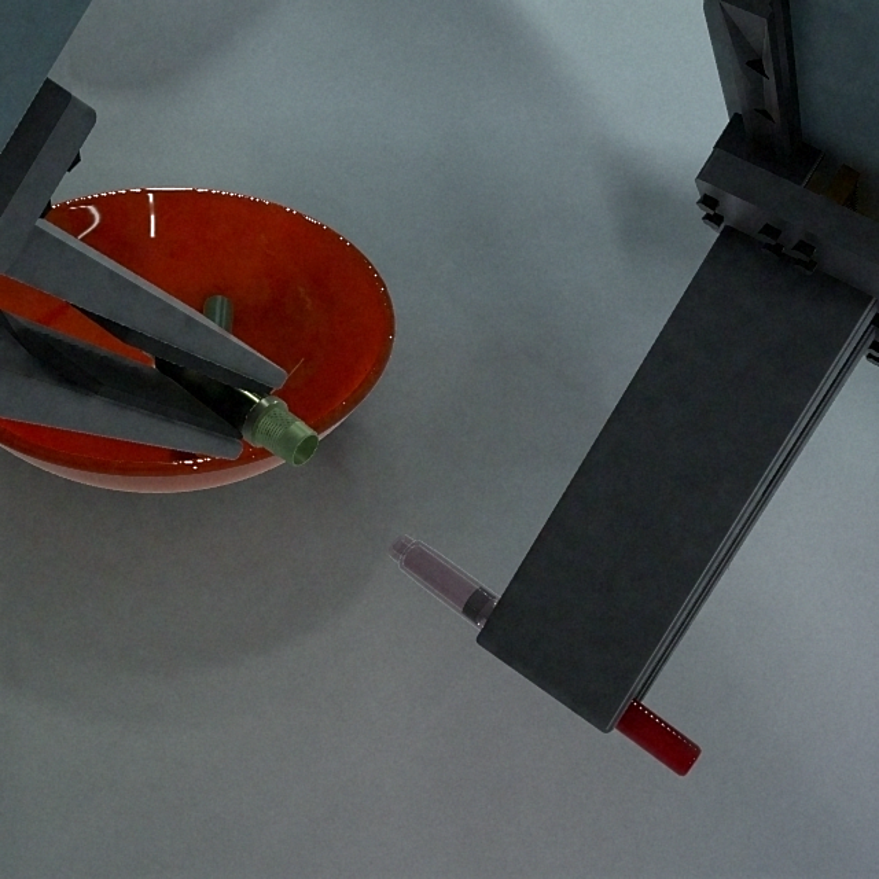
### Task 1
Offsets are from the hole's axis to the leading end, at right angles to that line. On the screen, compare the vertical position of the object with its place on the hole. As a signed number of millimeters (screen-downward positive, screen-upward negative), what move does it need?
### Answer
-4.9 mm
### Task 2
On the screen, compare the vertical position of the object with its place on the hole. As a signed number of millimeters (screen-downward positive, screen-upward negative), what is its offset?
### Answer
+4.9 mm
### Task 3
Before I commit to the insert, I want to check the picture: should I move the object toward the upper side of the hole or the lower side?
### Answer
Move it toward the upper side in the picture.
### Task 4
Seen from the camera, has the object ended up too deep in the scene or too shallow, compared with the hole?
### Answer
Too deep
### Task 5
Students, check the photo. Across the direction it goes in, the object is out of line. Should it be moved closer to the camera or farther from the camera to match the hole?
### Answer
Closer
